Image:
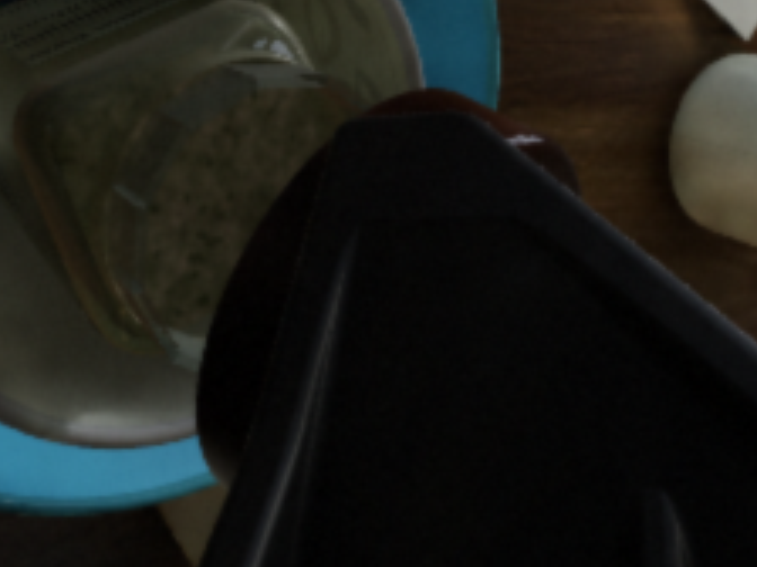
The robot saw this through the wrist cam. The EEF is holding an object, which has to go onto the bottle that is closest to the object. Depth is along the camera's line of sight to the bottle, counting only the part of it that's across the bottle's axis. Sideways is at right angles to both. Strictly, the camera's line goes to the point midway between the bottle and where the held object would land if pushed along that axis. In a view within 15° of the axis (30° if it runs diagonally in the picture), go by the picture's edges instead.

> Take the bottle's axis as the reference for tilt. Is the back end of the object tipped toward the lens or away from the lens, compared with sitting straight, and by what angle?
Away from the lens, 20°
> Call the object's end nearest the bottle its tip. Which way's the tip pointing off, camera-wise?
Toward the camera.
